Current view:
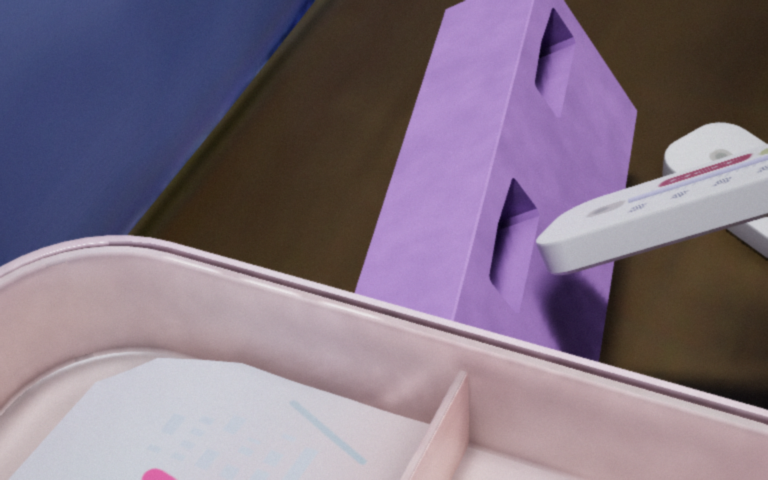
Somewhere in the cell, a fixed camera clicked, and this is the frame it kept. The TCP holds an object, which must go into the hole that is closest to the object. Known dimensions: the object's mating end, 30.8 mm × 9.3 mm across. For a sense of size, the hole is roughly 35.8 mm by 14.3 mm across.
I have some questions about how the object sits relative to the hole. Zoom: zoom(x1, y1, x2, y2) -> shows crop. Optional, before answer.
zoom(308, 20, 768, 480)
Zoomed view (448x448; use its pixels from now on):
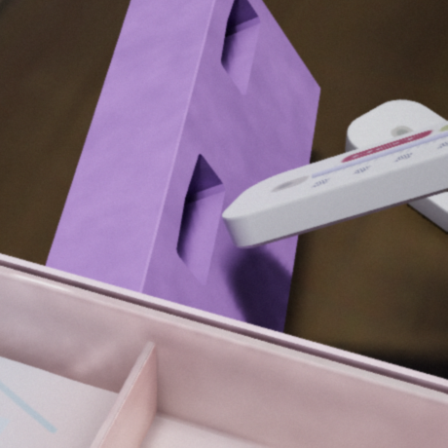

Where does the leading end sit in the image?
(236, 218)

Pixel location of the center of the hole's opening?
(200, 216)

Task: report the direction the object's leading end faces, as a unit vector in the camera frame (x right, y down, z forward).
[-0.82, 0.27, 0.51]

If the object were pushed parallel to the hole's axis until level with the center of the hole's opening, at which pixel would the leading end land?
(207, 228)

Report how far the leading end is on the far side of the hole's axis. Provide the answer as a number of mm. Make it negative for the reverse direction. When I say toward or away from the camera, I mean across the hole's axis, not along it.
1

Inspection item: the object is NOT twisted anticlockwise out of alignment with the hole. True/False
True

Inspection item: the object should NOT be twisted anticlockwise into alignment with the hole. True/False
False

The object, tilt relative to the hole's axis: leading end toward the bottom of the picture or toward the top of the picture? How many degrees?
1 degree up

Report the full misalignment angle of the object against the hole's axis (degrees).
2
